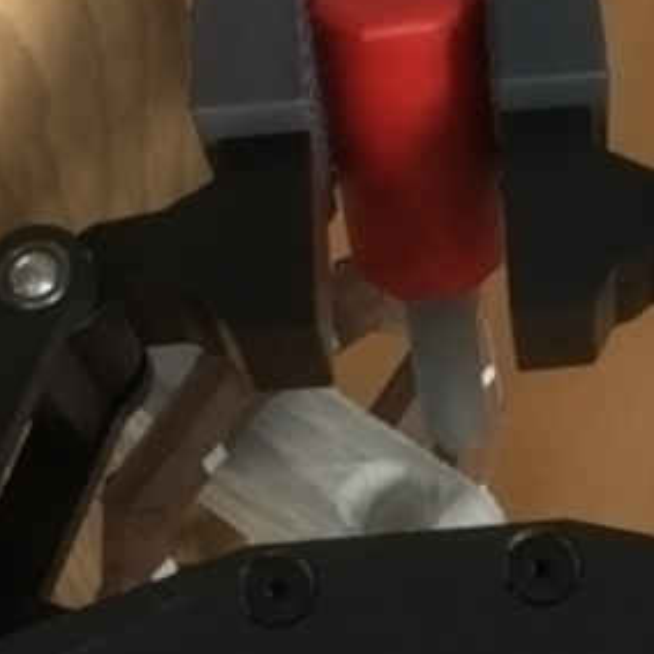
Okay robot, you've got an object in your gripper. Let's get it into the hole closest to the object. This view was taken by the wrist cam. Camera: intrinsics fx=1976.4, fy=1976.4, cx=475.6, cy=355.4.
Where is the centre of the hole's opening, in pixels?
(389, 502)

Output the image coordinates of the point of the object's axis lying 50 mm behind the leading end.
(402, 32)

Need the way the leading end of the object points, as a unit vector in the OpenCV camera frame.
[0.08, 0.64, 0.76]

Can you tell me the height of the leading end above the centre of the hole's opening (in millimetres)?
1.8 mm

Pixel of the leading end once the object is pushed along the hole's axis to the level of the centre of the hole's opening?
(460, 454)

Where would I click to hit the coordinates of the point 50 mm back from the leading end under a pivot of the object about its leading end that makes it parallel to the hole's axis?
(403, 67)

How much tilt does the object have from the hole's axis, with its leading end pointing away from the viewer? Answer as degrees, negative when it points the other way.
-4

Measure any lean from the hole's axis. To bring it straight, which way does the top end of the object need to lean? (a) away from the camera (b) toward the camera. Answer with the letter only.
b

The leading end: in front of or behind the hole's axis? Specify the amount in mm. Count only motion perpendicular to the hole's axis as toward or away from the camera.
Behind, 3.8 mm

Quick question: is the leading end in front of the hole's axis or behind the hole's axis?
Behind
